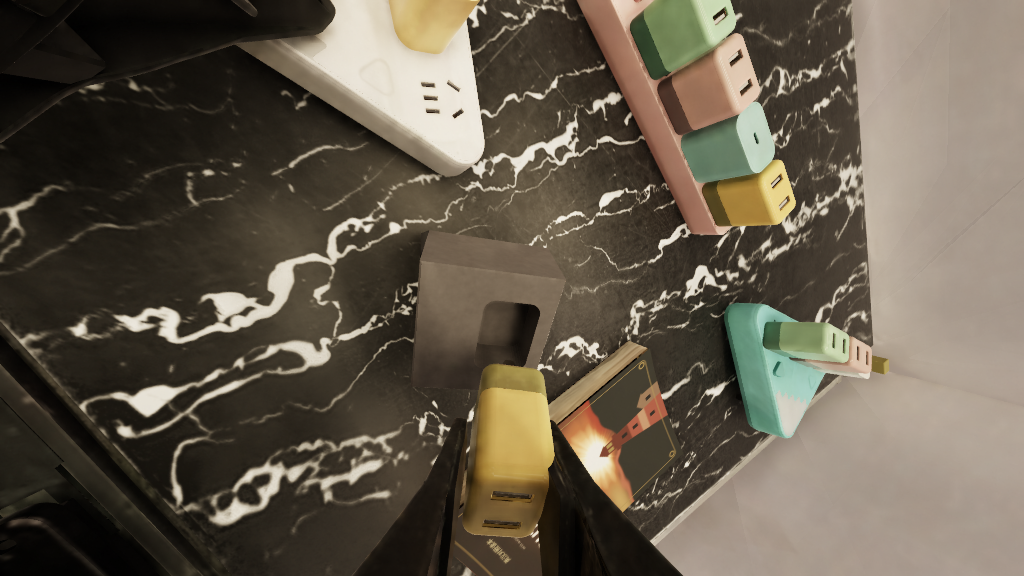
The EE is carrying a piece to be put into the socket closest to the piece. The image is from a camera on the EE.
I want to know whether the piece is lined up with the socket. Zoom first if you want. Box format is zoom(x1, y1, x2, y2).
zoom(350, 240, 650, 540)
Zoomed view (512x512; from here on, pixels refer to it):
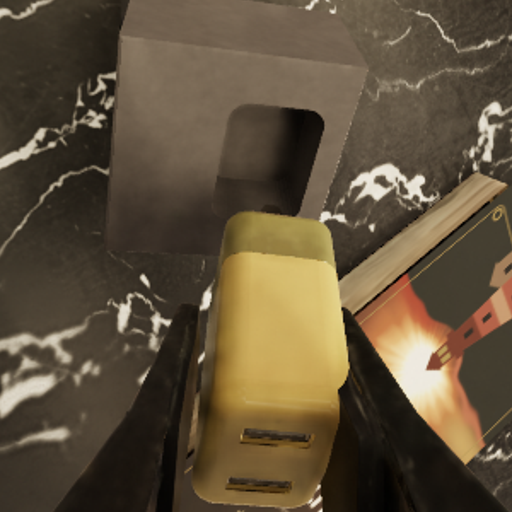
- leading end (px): [267, 222]
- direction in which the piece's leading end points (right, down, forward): [-0.02, -0.51, 0.86]
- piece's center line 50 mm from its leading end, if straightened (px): [292, 395]
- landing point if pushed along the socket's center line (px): [264, 202]
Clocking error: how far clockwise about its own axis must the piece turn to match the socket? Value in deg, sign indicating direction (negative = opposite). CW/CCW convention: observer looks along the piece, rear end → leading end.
1
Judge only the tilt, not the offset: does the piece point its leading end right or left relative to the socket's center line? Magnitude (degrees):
right, 6°
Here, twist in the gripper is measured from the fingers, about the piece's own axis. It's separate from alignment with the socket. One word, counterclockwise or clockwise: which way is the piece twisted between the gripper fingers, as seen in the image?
clockwise
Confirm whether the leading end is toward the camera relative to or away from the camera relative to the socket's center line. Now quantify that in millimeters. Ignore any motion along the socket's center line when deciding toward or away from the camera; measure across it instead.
away, 13 mm
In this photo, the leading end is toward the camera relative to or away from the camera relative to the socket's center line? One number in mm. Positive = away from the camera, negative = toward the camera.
13
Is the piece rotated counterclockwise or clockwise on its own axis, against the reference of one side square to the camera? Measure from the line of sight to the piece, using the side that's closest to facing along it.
clockwise
